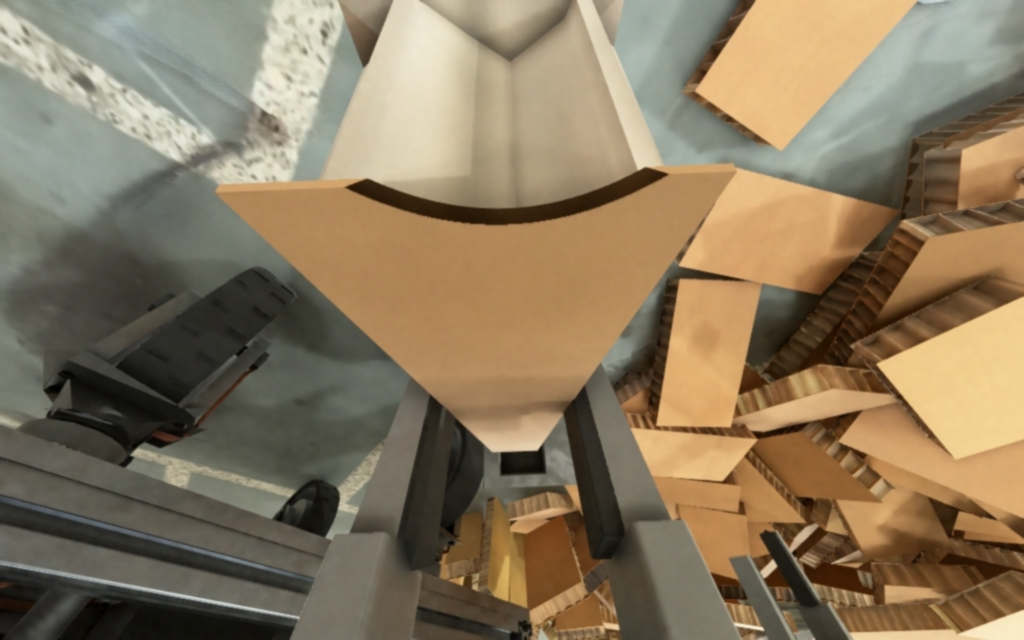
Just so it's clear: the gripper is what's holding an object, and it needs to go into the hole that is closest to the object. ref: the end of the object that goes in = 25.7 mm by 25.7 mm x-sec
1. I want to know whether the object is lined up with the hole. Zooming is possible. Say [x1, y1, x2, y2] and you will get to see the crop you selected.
[440, 350, 600, 510]
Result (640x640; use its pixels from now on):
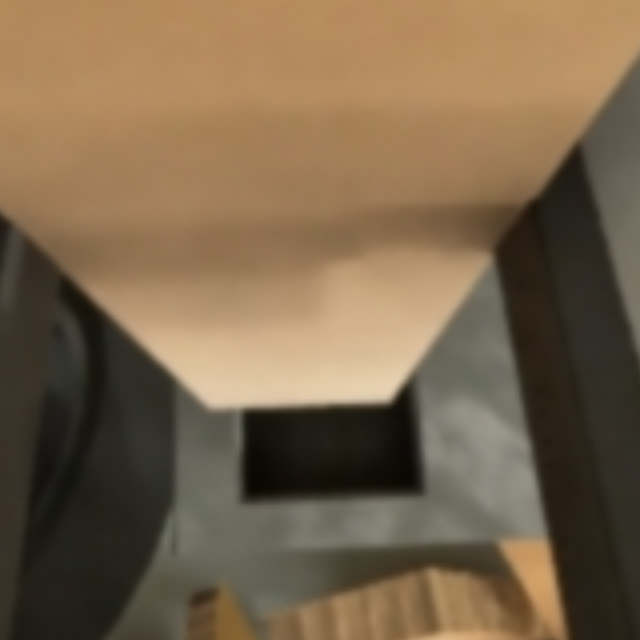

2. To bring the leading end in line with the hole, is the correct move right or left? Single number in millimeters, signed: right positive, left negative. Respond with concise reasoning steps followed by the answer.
Leading end at (296, 310), hole at (327, 398)
Gap along the axis ≈ 1.4 mm
Pushed straight in, it lands at (296, 311)
Its miss has a component of 30.0 px left
Scale that way ≈ 6.79 px/mm
Offset = 30.0 / 6.79 = 4.4 mm
Final answer: 4.4

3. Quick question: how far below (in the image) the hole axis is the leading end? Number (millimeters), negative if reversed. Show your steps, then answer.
Leading end at (296, 310), hole at (327, 398)
Gap along the axis ≈ 1.4 mm
Pushed straight in, it lands at (296, 311)
Its miss has a component of 86.5 px up in the image
Scale that way ≈ 7.31 px/mm
Offset = 86.5 / 7.31 = 11.8 mm
Final answer: -11.8

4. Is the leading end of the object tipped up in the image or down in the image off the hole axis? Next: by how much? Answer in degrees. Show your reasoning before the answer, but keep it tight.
Leading end at (296, 310)
50 mm back along its center line: (290, 245)
If it were straight, that would be at (295, 283)
The difference has a component of 37.9 px up in the image
At about 9.49 px/mm, that's 37.9 / 9.49 = 4.0 mm
Its back end leans asin(4.0 / 50) = 5° that way, so its leading end points down in the image
Final answer: Down, 5°
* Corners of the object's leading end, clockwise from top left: (209, 225), (377, 219), (389, 402), (210, 409)
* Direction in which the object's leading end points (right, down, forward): [0.02, 0.47, 0.88]
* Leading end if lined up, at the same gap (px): (327, 398)
